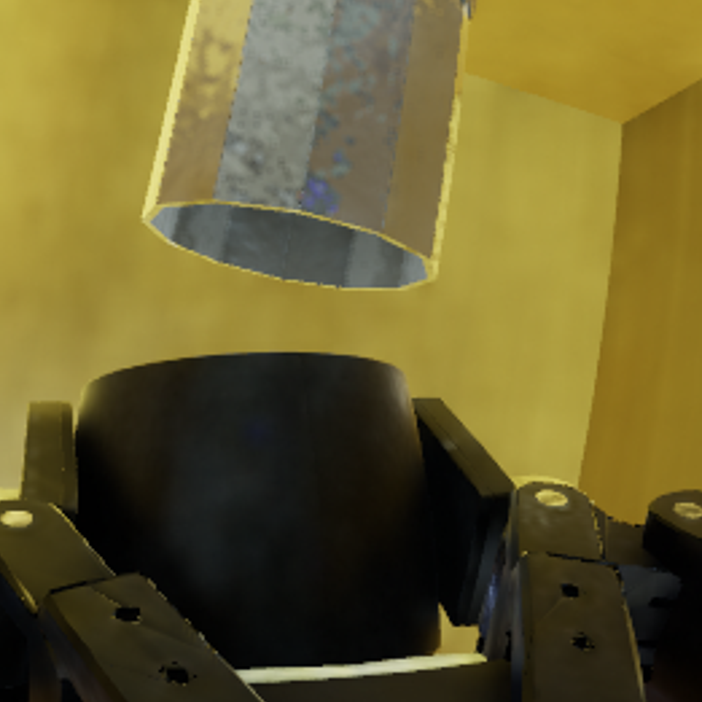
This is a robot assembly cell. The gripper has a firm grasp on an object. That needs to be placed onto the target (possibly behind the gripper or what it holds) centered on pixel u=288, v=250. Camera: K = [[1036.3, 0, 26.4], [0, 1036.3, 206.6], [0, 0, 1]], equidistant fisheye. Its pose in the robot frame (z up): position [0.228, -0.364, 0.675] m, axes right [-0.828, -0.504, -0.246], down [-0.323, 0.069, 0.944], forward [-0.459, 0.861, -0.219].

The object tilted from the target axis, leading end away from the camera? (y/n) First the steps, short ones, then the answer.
If it were straight, the object would be seen about 84° from end-on
It's seen about 80° from end-on
Its tail end leans 84 - 80 = 4° towards the camera, so its leading end points away from the camera
Answer: Yes

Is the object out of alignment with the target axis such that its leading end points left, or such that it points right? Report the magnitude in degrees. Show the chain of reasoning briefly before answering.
Leading end at (244, 385)
30 mm back along its center line: (248, 577)
If it were straight, that would be at (199, 572)
The difference has a component of 48.9 px right
At about 6.48 px/mm, that's 48.9 / 6.48 = 7.5 mm
Its tail end leans asin(7.5 / 30) = 14° that way, so its leading end points left
Answer: Left, 14°

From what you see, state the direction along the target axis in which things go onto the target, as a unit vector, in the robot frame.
[0.00, 0.00, -1.00]

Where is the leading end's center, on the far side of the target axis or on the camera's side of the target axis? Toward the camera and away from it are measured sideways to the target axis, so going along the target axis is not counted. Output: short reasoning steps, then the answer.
Leading end at (244, 385), target at (288, 250)
Gap along the axis ≈ 23.9 mm
Pushed straight on, it lands at (274, 240)
Its miss has a component of 7.6 px towards the camera
Scale that way ≈ 1.46 px/mm
Offset = 7.6 / 1.46 = 5.2 mm
Answer: Camera's side

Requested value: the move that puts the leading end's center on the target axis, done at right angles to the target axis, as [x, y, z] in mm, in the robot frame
[-5.3, 2.1, 0.0]

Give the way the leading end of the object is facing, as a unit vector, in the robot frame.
[0.13, 0.23, -0.96]

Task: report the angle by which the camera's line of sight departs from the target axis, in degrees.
76°

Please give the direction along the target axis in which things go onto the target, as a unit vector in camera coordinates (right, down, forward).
[0.25, -0.94, 0.22]

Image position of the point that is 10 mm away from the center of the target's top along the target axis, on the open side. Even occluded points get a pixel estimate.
(276, 309)
